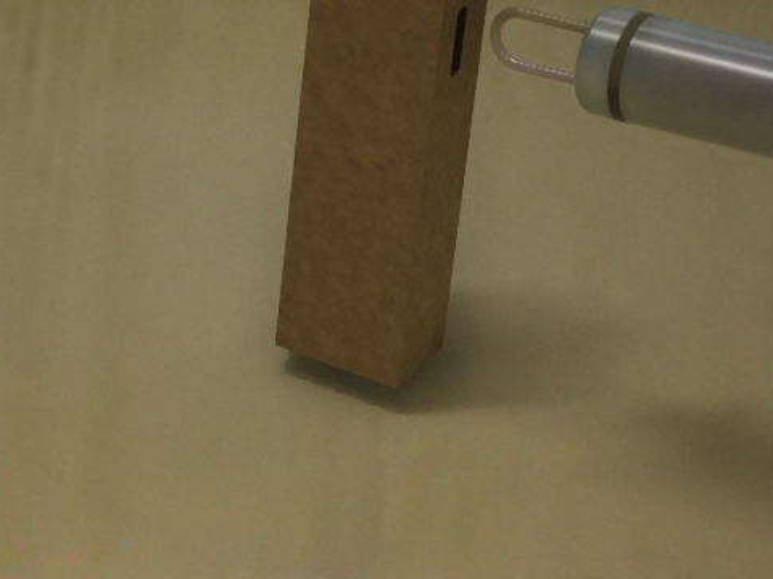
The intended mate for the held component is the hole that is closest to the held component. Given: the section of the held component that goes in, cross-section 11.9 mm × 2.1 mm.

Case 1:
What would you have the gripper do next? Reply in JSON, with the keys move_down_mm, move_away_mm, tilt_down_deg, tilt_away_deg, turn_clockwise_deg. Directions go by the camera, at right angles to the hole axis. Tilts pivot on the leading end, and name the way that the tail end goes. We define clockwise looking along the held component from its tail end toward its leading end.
{"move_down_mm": 3.2, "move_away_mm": 3.0, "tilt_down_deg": 4, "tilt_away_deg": 4, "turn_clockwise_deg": -1}

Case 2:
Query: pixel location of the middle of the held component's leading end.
(490, 32)

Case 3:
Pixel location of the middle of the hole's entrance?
(458, 41)

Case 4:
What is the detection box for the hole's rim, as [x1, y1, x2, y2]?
[450, 5, 466, 77]

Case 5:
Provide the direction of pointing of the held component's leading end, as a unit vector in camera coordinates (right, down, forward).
[-0.87, -0.25, 0.42]

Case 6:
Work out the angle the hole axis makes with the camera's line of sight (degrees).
69°

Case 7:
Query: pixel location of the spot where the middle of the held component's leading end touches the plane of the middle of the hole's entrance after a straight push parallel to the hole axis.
(458, 21)

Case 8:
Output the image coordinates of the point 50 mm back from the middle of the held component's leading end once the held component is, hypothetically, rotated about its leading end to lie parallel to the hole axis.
(754, 116)
